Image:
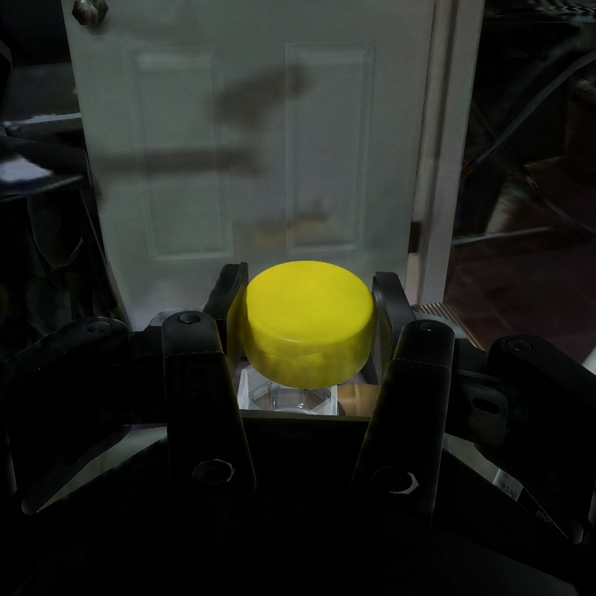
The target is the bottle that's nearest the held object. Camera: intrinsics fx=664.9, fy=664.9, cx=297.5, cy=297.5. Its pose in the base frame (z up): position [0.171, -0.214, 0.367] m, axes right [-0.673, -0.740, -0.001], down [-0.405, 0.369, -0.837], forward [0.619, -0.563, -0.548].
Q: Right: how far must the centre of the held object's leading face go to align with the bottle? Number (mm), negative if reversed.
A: -5

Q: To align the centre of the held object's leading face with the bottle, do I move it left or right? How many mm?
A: 5 mm left

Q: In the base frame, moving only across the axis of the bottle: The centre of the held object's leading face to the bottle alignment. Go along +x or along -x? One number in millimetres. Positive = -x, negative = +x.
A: -1

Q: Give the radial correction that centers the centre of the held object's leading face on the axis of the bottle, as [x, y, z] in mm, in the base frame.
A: [1.2, 6.0, 0.0]

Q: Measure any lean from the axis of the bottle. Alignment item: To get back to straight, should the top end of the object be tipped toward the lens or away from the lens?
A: The top end should be tipped 6° away from the lens.

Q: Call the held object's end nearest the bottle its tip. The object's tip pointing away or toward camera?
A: away

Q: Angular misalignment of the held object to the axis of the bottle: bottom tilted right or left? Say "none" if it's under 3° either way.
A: none

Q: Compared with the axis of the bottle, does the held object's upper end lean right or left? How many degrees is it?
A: 1° right

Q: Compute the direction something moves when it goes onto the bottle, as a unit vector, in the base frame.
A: [0.00, 0.00, -1.00]

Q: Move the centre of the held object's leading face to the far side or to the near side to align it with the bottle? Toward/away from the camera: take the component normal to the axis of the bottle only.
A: Near side
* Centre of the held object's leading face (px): (307, 343)
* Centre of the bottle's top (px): (288, 382)
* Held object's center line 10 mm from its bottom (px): (307, 315)
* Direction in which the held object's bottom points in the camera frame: [-0.01, 0.78, 0.63]
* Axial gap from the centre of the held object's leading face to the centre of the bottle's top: 11 mm
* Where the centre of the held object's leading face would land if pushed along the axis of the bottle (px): (306, 375)
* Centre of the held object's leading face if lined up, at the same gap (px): (287, 350)
